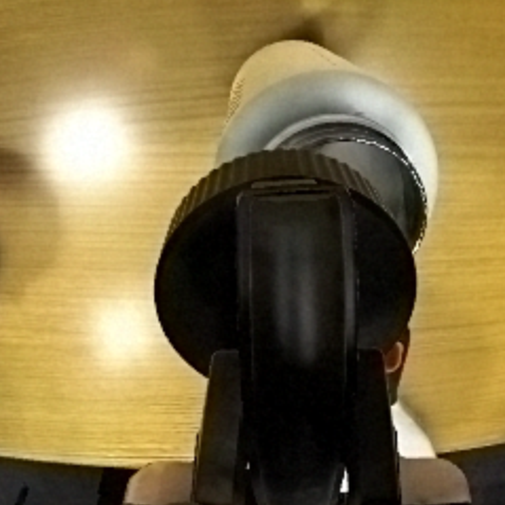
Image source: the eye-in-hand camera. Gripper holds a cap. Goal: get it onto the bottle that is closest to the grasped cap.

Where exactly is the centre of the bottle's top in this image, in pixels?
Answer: (342, 223)
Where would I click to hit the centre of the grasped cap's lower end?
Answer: (282, 259)
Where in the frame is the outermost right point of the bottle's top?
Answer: (427, 199)
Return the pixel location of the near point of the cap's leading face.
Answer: (249, 152)
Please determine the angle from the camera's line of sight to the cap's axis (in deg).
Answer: 30.2°
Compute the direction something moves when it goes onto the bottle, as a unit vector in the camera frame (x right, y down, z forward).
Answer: [-0.02, -0.36, 0.93]
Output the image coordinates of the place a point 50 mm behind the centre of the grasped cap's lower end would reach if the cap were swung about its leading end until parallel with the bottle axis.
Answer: (296, 368)
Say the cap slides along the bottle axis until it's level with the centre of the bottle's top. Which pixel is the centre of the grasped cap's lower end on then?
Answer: (278, 230)
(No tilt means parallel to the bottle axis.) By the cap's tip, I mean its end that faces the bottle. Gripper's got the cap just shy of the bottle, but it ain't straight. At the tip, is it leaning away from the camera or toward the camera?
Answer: Toward
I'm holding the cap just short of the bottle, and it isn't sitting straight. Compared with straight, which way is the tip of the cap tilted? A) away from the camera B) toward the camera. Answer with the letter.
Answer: B
